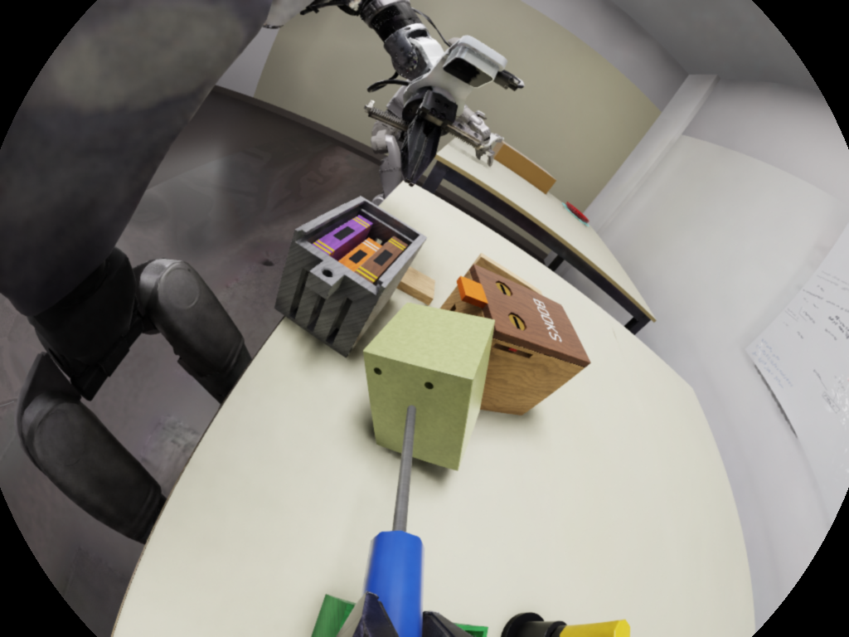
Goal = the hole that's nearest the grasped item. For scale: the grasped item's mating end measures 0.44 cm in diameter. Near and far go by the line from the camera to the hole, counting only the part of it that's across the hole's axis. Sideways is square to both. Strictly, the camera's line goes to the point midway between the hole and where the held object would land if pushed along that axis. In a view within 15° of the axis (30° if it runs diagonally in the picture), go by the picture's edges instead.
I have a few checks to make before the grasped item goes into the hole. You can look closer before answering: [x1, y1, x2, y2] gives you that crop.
[350, 350, 450, 450]
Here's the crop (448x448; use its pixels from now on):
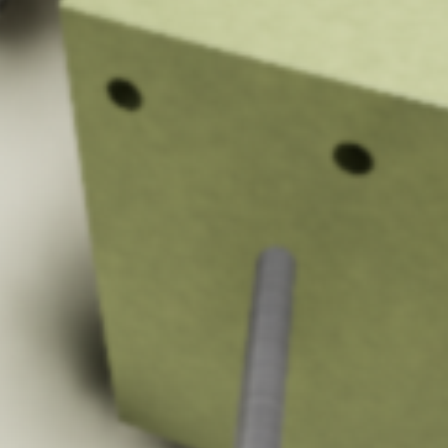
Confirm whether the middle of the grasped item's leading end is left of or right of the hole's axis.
left
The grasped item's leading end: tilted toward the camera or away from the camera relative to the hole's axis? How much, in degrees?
away, 20°
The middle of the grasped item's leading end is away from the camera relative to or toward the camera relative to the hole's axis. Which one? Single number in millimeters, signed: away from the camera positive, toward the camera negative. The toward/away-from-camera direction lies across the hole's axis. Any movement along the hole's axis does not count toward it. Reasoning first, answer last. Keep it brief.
Leading end at (276, 254), hole at (353, 159)
Gap along the axis ≈ 15.9 mm
Pushed straight in, it lands at (328, 164)
Its miss has a component of 16.4 px away from the camera
Scale that way ≈ 5.76 px/mm
Offset = 16.4 / 5.76 = 2.8 mm
Answer: 2.8
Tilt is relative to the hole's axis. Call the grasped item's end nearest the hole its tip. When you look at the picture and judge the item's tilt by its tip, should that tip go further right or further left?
The tip should go further right.
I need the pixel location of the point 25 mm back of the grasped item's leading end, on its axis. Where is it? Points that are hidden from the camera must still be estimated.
(262, 396)
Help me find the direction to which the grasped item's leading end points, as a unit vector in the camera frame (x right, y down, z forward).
[0.02, -0.30, 0.95]
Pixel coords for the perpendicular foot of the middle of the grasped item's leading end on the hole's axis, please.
(302, 250)
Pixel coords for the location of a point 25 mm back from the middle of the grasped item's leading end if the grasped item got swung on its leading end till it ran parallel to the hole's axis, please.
(179, 421)
